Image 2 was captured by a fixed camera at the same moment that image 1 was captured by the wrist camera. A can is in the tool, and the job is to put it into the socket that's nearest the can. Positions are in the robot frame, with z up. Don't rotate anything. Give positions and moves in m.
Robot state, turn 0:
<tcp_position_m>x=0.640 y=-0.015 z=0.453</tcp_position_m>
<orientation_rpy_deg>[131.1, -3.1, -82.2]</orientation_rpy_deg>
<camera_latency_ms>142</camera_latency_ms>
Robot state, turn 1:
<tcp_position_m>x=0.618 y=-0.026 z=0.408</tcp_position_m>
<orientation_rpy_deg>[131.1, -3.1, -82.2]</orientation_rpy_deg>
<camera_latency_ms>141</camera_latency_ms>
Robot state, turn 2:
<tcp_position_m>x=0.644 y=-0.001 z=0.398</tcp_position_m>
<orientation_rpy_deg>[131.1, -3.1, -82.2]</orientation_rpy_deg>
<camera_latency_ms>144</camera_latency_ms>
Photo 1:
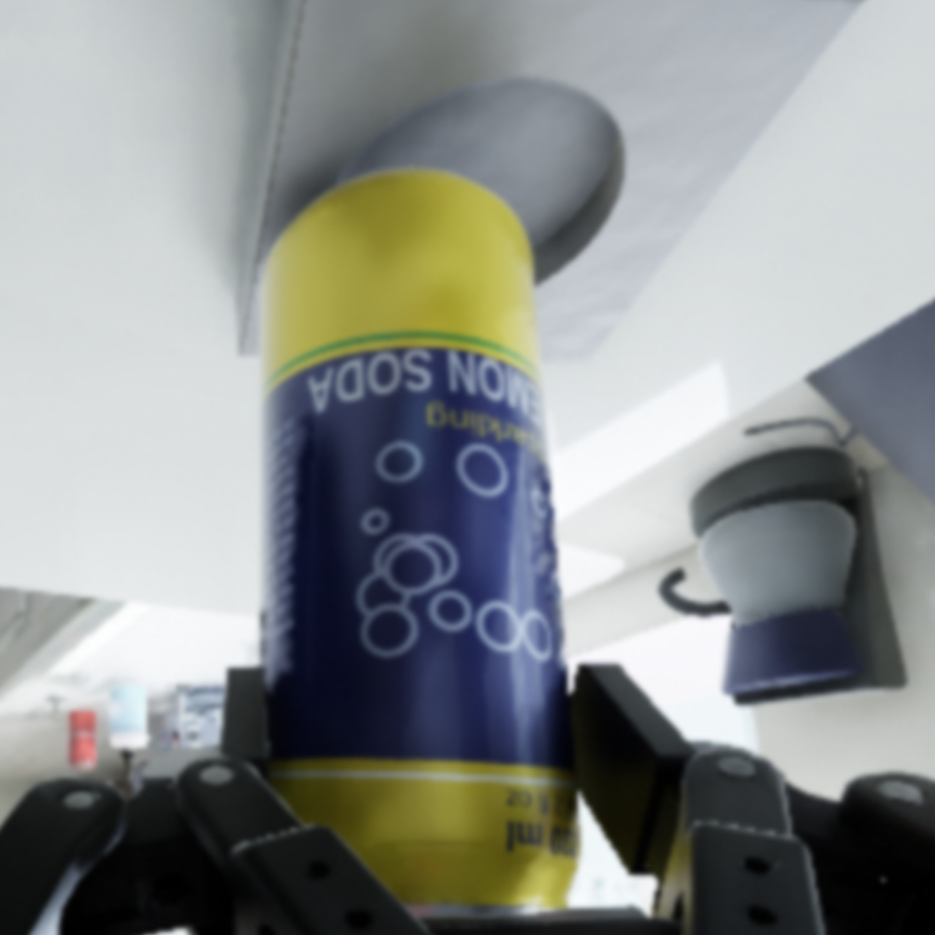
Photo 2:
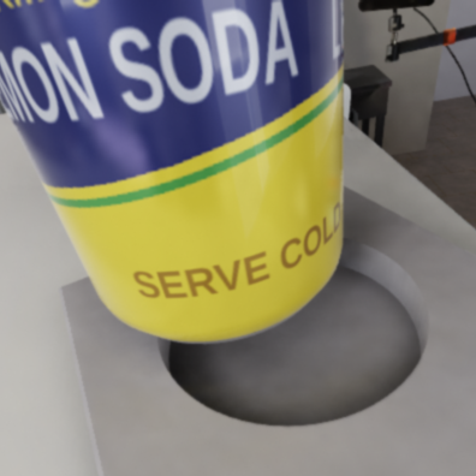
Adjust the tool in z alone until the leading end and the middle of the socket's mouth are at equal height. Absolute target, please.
x=0.644 y=-0.001 z=0.394
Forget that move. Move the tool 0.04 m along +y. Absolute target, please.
x=0.644 y=0.039 z=0.398
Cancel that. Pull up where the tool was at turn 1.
x=0.618 y=-0.026 z=0.408
